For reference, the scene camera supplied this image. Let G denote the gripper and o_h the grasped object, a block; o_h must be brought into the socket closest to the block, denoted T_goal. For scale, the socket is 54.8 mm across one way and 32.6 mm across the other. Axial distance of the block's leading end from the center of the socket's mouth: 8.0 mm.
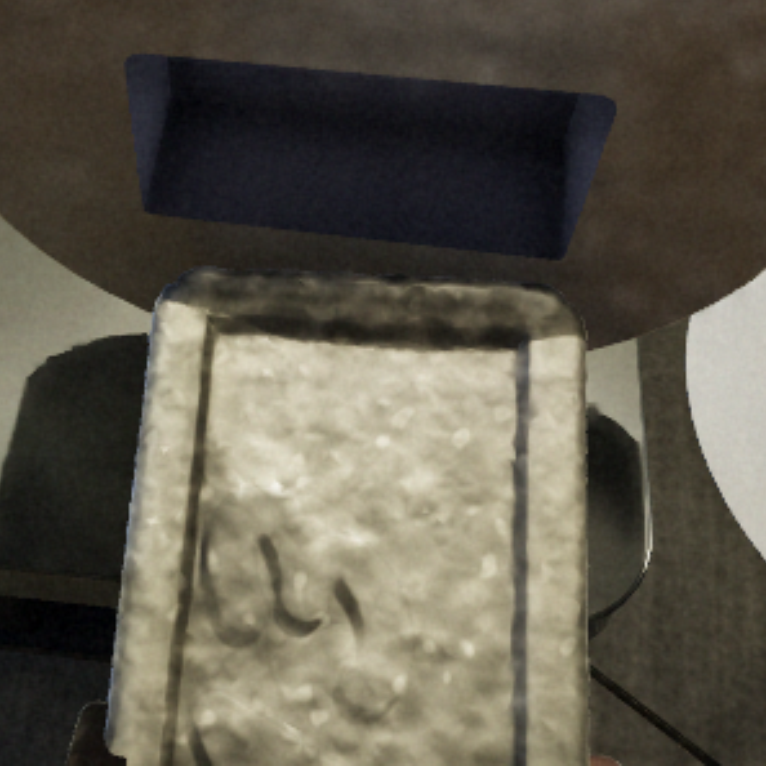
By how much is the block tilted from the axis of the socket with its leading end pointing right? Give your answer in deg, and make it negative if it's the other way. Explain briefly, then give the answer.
Leading end at (364, 294)
50 mm back along its center line: (342, 710)
If it were straight, that would be at (316, 697)
The difference has a component of 30.3 px right
At about 9.09 px/mm, that's 30.3 / 9.09 = 3.3 mm
Its rear end leans asin(3.3 / 50) = 4° that way, so its leading end points left
=> -4

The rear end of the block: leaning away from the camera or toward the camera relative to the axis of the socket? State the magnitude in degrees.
Away, 16 degrees

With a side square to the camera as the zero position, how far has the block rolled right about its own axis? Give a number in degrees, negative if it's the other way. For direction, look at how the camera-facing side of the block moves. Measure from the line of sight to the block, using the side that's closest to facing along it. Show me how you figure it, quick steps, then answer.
Across its leading end, its midline runs from (192, 284) to (540, 305)
Square to the camera, that would run from (193, 285) to (541, 304)
So it's rolled about 1° right
=> 1

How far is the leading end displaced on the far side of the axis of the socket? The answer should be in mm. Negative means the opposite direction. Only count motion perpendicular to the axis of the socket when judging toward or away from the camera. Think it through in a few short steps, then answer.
Leading end at (364, 294), socket at (355, 162)
Gap along the axis ≈ 8.0 mm
Pushed straight in, it lands at (370, 242)
Its miss has a component of 77.9 px away from the camera
Scale that way ≈ 4.56 px/mm
Offset = 77.9 / 4.56 = 17.1 mm
=> 17.1
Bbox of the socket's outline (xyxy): [116, 49, 622, 261]
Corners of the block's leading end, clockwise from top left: (181, 253), (562, 275), (523, 331), (203, 311)
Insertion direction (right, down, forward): [0.17, -0.84, 0.52]
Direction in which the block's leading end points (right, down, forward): [0.09, -0.96, 0.28]
